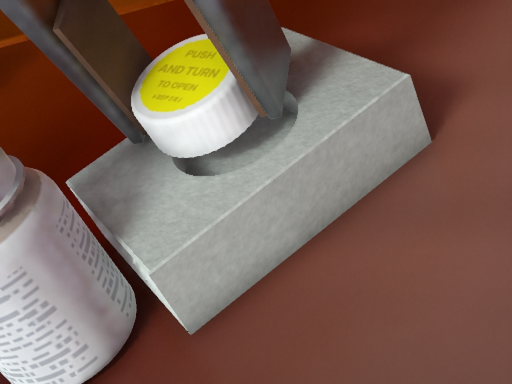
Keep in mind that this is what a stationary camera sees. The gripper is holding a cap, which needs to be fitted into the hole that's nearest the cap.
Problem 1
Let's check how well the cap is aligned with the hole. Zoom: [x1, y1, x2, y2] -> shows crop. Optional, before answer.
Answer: [100, 0, 400, 300]
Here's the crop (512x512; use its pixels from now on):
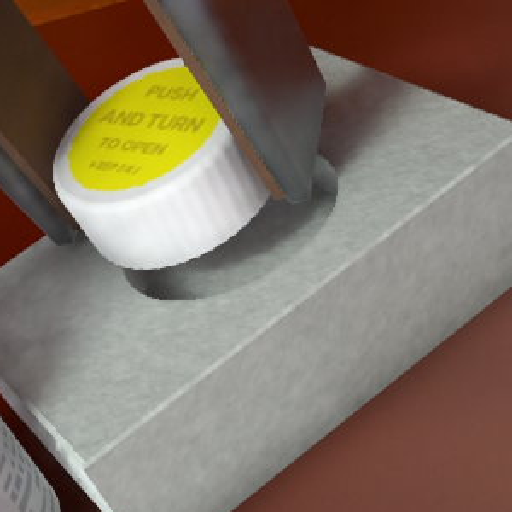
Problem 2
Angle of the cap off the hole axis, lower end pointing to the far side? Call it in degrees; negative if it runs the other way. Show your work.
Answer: If it were straight, the cap would be seen about 61° from end-on
It's seen about 55° from end-on
Its top leans 61 - 55 = 6° to the near side, so its lower end points to the far side
Answer: 6
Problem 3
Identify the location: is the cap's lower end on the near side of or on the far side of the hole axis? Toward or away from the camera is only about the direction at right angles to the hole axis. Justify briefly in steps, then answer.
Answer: Lower end at [185, 188], hole at [228, 220]
Gap along the axis ≈ 3.2 mm
Pushed straight in, it lands at [192, 202]
Its miss has a component of 32.4 px to the far side
Scale that way ≈ 2.92 px/mm
Offset = 32.4 / 2.92 = 11.1 mm
Answer: Far side
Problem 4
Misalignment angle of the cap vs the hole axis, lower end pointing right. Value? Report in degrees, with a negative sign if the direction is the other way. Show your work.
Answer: Lower end at [185, 188]
10 mm back along its center line: [159, 148]
If it were straight, that would be at [161, 143]
The difference has a component of 3.8 px left
At about 5.85 px/mm, that's 3.8 / 5.85 = 0.6 mm
Its top leans asin(0.6 / 10) = 3° that way, so its lower end points right
Answer: 3
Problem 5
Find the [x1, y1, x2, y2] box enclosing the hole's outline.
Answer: [122, 148, 337, 301]
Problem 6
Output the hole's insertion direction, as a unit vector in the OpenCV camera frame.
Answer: [0.38, 0.72, 0.59]
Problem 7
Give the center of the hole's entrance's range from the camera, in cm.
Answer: 22.7 cm
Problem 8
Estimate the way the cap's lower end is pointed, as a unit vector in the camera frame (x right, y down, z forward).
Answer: [0.40, 0.62, 0.67]
